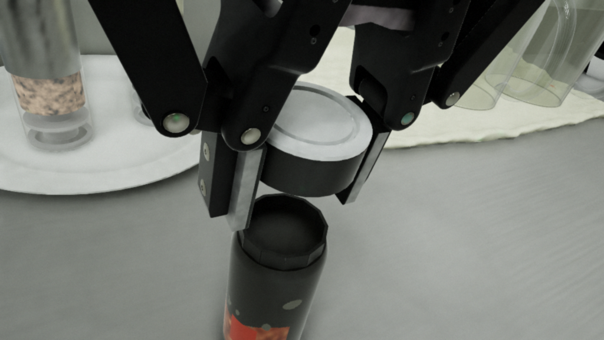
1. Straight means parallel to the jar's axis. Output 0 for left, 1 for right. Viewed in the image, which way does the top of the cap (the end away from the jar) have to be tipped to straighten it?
0

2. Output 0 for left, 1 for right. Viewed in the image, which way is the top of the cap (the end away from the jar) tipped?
1

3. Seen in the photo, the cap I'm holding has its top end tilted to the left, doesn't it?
No

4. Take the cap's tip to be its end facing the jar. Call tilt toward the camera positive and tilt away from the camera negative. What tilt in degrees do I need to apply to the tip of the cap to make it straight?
+4°

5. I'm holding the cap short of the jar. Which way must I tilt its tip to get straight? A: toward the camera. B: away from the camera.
A

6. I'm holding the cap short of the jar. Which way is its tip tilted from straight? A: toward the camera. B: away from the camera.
B
